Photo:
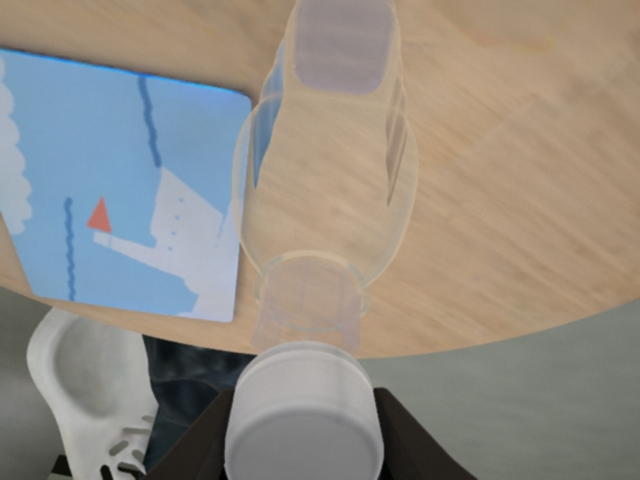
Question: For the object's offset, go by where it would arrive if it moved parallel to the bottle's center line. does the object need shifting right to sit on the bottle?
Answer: no
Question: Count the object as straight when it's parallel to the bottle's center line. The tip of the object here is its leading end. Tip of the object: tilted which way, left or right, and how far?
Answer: 4° to the left
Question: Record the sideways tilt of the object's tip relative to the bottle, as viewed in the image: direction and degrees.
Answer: Left, 4°
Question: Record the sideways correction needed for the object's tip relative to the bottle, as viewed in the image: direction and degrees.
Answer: Right, 4°
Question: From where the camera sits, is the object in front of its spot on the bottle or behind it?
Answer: behind
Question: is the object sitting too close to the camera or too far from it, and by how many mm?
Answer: too far from the camera, 5.3 mm
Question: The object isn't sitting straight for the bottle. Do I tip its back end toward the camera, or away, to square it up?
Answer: Away
